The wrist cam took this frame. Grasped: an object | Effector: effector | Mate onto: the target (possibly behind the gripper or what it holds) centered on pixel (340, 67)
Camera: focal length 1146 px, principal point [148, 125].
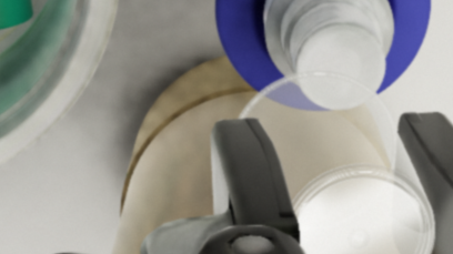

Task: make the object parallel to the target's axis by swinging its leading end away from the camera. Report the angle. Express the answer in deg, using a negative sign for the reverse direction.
+3

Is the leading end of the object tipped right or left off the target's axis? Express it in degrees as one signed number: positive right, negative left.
-7

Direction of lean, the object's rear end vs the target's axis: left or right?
right

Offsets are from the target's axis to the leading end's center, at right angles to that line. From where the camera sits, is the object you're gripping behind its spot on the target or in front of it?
Behind

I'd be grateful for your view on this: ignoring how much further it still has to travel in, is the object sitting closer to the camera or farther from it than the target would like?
farther

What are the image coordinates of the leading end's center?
[313, 151]

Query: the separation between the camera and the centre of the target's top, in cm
22.3 cm

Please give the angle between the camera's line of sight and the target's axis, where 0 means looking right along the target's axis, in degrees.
16°

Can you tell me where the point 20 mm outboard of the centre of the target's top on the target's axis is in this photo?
[349, 97]

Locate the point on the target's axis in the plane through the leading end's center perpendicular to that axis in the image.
[359, 133]

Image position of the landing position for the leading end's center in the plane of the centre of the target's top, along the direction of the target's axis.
[301, 83]

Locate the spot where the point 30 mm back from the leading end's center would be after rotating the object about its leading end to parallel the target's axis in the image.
[325, 226]
